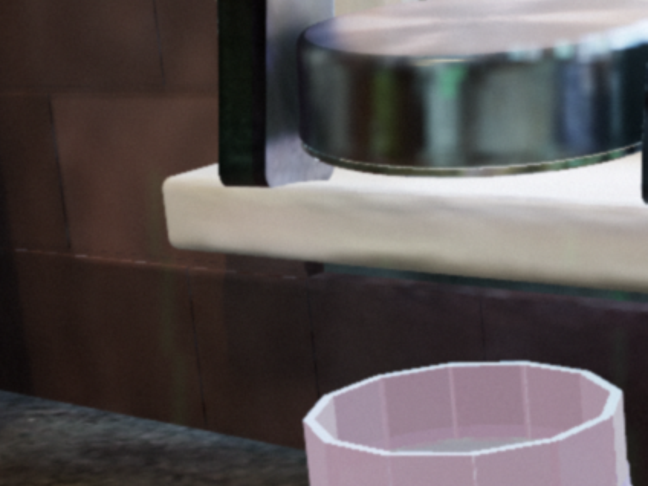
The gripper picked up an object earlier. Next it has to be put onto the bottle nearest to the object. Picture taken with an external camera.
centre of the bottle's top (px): (460, 405)
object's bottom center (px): (483, 134)
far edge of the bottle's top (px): (458, 362)
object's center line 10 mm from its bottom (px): (481, 53)
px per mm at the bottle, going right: 8.3
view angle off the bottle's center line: 73°
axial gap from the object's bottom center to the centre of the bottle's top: 32 mm
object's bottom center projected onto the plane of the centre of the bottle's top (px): (503, 383)
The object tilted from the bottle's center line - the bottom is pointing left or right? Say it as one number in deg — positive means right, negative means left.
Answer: -3
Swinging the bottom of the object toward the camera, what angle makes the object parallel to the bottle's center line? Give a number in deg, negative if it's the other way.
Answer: 4
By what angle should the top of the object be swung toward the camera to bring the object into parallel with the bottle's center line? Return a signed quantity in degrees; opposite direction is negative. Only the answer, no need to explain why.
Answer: -4
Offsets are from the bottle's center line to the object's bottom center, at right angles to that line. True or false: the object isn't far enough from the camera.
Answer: False
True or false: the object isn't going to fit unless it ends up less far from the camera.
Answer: True
